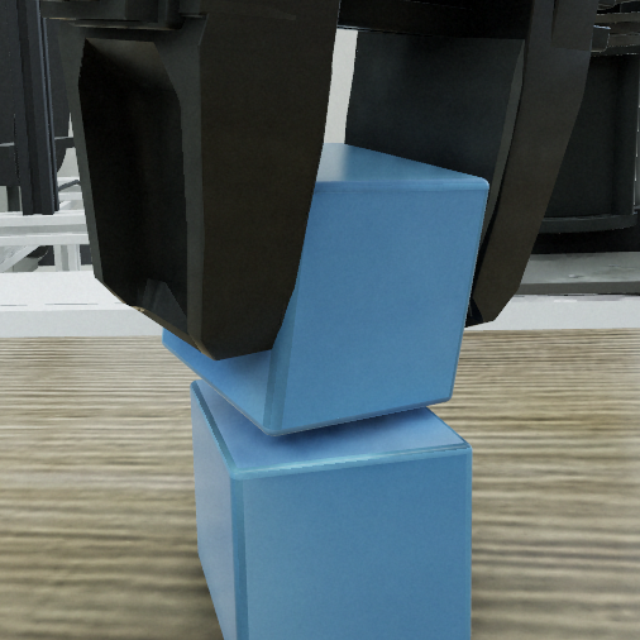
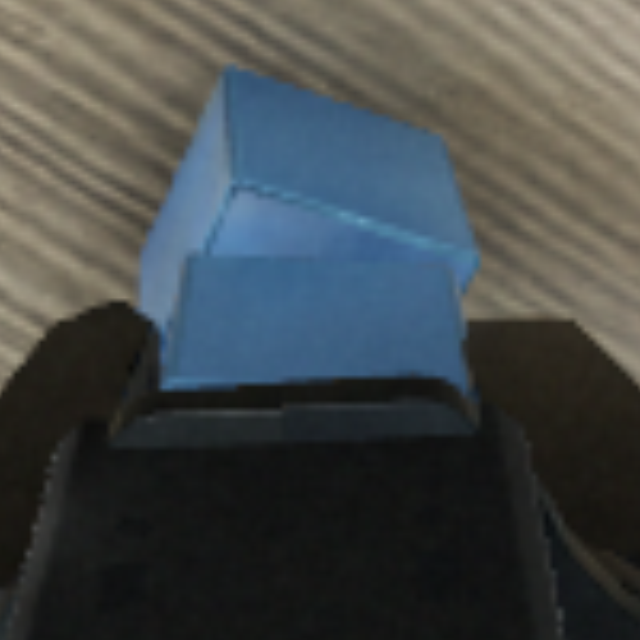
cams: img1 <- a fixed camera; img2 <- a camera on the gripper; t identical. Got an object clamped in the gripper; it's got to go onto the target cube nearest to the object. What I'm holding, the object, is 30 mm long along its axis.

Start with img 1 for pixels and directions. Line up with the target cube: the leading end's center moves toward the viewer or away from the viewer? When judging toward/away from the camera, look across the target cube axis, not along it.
Toward
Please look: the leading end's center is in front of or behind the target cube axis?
Behind
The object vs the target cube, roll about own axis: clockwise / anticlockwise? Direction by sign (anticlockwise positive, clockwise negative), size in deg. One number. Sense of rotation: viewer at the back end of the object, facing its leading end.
20
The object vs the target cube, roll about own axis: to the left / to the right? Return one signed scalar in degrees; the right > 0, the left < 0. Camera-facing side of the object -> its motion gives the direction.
20
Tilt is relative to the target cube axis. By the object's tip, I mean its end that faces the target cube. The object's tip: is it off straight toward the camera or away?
Away, by 3°.
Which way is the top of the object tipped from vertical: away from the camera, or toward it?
toward
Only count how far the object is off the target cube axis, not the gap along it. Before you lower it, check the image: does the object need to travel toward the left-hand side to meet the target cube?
No
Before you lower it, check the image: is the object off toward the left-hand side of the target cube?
Yes
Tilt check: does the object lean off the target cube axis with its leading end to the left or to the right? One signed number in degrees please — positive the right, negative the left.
-8
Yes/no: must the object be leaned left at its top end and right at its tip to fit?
yes
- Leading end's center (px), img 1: x=299, y=373
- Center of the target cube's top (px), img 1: x=315, y=407
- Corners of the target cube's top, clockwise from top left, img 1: x=187, y=378, x=377, y=359, x=479, y=445, x=229, y=474
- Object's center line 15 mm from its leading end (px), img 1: x=312, y=268
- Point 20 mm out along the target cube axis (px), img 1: x=311, y=263
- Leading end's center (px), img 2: x=312, y=373
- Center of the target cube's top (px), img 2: x=307, y=330
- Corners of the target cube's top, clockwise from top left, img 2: x=231, y=176, x=488, y=259, x=373, y=466, x=130, y=395
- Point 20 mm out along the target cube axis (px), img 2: x=320, y=442
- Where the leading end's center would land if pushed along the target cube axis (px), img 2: x=309, y=351
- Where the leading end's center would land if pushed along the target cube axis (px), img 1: x=299, y=401
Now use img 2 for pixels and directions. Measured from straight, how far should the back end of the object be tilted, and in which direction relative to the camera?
8°, away from the camera
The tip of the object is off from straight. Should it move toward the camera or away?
toward
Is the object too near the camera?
No
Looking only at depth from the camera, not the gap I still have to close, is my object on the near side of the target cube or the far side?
It's on the far side.
